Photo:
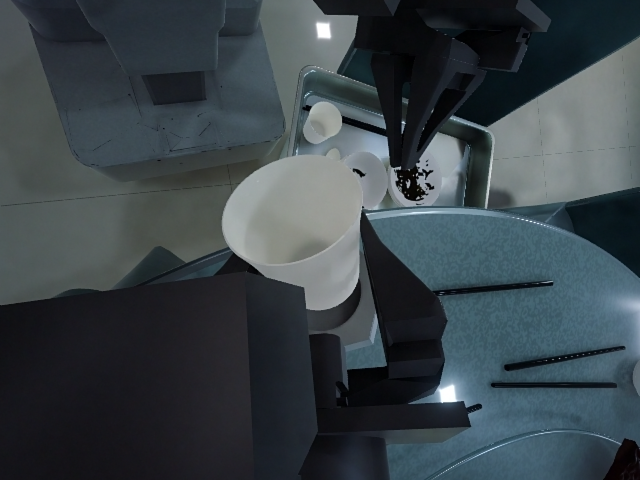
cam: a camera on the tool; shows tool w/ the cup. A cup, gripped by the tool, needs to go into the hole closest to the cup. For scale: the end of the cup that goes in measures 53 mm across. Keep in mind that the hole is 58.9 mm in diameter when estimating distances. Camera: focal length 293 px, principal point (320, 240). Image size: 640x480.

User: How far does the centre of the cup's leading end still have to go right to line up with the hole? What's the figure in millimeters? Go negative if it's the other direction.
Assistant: -5.8
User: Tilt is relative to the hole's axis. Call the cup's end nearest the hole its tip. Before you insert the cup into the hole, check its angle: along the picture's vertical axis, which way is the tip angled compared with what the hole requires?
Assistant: Down
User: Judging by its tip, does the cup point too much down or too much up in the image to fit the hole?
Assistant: down
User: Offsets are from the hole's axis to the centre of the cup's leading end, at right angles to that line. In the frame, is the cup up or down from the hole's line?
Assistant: It's up from the line in the frame.
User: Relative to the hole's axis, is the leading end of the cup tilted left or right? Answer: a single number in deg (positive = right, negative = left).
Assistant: -0.1
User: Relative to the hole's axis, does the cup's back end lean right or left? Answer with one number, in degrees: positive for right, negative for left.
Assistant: 0.1
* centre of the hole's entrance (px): (321, 290)
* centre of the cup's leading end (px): (321, 275)
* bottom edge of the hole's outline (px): (321, 331)
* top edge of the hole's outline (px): (321, 253)
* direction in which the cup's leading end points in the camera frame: [0.21, 0.57, 0.80]
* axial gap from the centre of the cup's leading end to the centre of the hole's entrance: 27.9 mm
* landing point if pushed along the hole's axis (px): (329, 286)
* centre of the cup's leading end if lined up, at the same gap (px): (312, 279)
